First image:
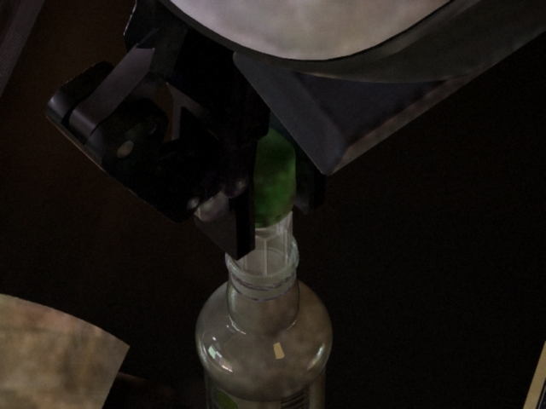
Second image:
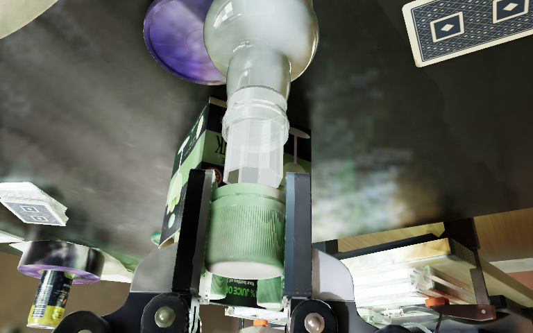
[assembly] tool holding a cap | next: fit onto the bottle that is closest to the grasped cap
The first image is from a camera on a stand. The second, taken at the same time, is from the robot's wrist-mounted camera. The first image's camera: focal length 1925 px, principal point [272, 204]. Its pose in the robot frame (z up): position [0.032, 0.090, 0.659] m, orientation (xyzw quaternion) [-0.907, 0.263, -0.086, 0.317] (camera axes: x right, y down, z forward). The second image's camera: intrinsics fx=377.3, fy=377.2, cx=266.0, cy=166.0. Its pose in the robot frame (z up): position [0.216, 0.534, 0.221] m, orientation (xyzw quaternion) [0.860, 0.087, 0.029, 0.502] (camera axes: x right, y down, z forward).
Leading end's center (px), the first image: [256, 198]
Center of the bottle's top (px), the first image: [261, 216]
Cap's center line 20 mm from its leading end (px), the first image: [255, 159]
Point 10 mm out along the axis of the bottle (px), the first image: [260, 197]
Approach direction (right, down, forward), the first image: [0.01, 0.62, 0.78]
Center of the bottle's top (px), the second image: [252, 179]
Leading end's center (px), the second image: [249, 199]
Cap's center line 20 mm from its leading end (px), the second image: [245, 261]
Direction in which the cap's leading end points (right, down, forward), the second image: [0.04, -0.88, 0.48]
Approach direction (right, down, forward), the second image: [0.04, -0.87, 0.49]
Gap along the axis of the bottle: 8.3 mm
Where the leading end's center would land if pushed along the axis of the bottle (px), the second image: [251, 176]
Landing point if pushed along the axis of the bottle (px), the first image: [256, 213]
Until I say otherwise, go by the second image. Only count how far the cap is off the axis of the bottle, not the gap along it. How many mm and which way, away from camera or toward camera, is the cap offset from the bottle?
1.9 mm toward the camera.
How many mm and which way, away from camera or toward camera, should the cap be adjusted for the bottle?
1.9 mm away from the camera.
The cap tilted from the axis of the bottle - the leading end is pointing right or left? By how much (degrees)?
0°
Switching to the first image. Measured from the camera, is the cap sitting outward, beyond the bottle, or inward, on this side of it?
Outward
